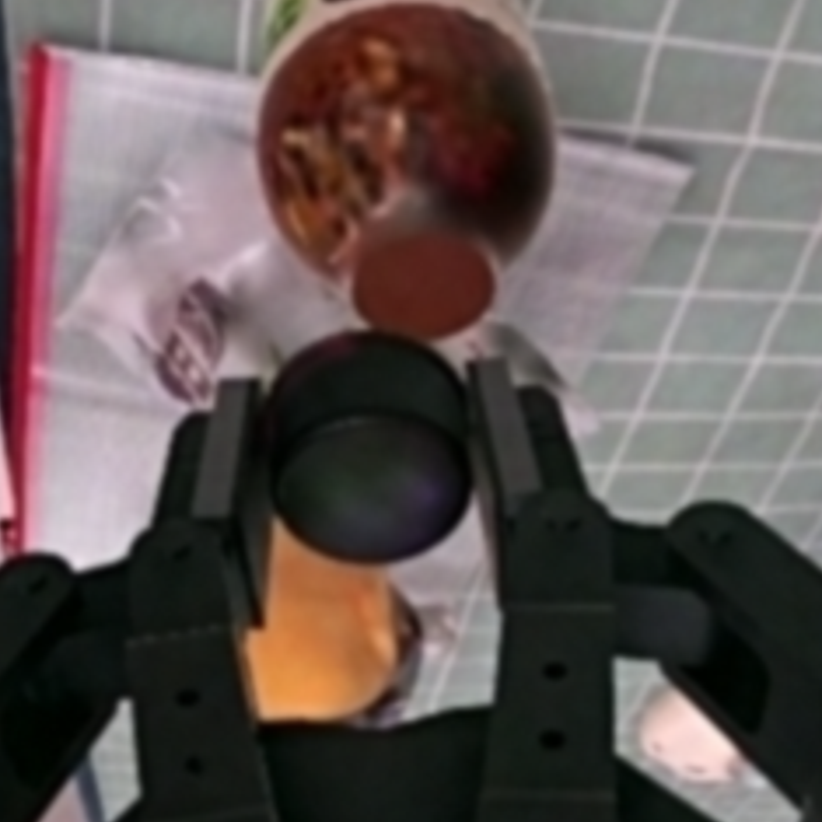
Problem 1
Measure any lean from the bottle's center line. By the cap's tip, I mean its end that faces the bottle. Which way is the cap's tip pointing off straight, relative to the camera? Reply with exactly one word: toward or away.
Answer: away

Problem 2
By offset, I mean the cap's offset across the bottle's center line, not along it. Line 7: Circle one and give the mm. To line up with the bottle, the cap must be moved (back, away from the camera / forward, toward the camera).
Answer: Forward, toward the camera, 1.6 mm

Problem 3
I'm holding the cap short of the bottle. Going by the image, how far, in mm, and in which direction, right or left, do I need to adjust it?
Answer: 11.5 mm, right

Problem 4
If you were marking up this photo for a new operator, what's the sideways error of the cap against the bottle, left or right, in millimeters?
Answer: Left, 11.5 mm
